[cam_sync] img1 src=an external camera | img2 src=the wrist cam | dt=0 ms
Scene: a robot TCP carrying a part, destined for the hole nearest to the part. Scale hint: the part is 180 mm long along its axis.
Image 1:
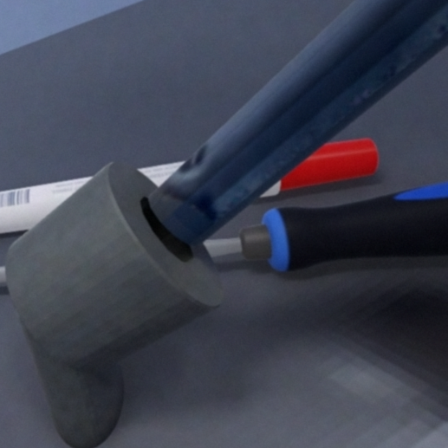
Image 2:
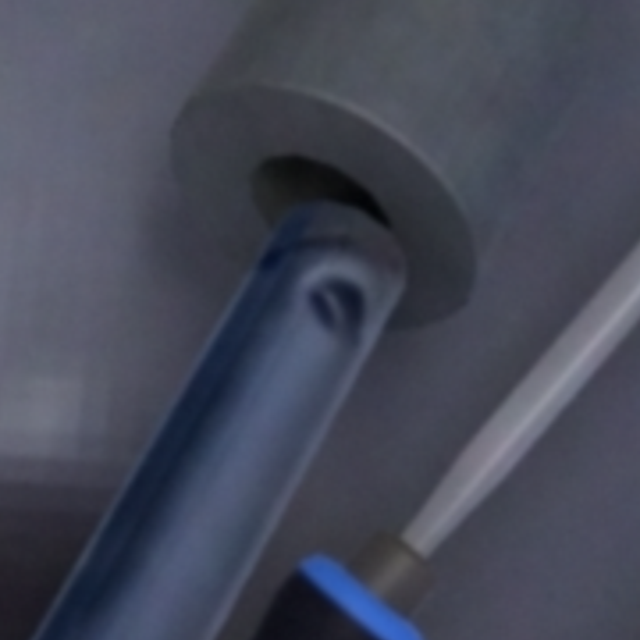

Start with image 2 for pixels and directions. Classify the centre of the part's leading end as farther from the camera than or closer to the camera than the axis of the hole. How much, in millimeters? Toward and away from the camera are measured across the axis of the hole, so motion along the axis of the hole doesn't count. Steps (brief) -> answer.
Image 2: leading end at (341, 254), hole at (320, 212)
Image 1: leading end at (174, 219), hole at (167, 229)
Let g be the gap along the axis, d the offset away from image 2's camera, and s the offset to the right in image 2
s ≈ 4.0 mm
In image 2 it looks 2.4 mm out along the axis: 0.82 g + 0.57 d - 0.01 s = 2.4
In image 1 it looks -0.9 mm across the axis (down is positive): 0.71 d - 0.71 s = -0.9
Solving: g = 1.1 mm, d = 2.7 mm
=> farther, 2.7 mm
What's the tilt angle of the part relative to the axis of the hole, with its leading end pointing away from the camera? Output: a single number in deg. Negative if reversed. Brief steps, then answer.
Leading end at (341, 254)
30 mm back along its center line: (222, 464)
If it were straight, that would be at (202, 478)
The difference has a component of 19.5 px closer to the camera
At about 5.13 px/mm, that's 19.5 / 5.13 = 3.8 mm
Its rear end leans asin(3.8 / 30) = 7° that way, so its leading end points farther from the camera
=> 7
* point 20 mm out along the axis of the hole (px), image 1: (262, 164)
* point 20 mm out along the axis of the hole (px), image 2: (227, 359)
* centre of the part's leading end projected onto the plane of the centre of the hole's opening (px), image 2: (345, 246)
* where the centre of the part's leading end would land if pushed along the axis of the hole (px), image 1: (170, 222)
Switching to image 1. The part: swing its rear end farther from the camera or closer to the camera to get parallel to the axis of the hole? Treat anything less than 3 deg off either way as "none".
farther
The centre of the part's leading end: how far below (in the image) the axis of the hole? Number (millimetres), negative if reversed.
-0.8
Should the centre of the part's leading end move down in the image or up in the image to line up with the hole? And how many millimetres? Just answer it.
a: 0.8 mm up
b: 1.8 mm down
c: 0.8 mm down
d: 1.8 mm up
c
